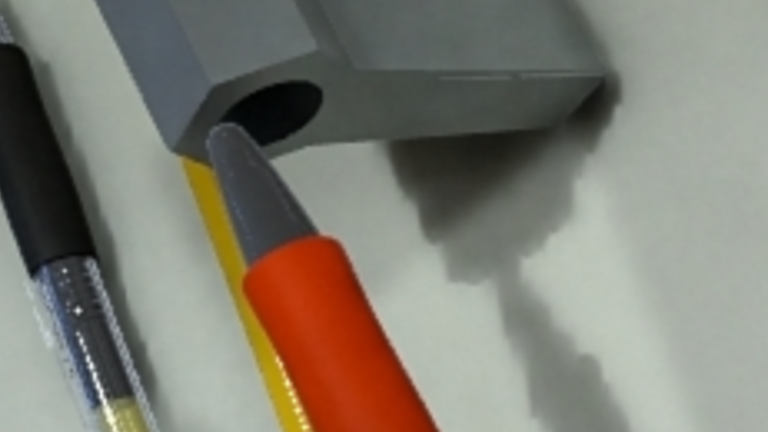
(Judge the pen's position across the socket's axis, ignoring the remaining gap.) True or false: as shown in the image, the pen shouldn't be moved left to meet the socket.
True
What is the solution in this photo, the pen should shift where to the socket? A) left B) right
B
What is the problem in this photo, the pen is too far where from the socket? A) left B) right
A
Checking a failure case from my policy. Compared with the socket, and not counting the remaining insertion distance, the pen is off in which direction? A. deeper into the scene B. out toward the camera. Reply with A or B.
B
